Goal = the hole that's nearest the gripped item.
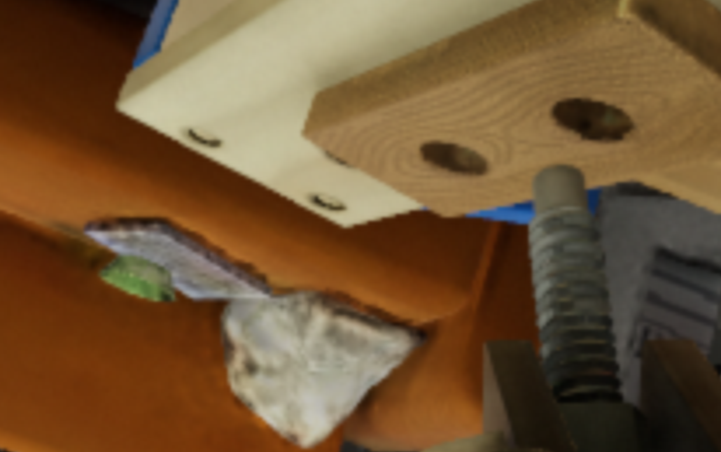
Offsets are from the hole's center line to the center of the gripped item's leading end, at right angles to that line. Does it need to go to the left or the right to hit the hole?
right
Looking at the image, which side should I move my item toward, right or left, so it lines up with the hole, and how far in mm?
Right, 2.9 mm
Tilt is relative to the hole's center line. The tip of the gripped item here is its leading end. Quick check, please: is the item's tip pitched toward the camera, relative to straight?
No
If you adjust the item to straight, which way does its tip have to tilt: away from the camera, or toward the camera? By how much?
Toward the camera, 10 degrees
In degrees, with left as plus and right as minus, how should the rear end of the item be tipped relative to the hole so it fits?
+18°
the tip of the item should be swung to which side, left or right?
right
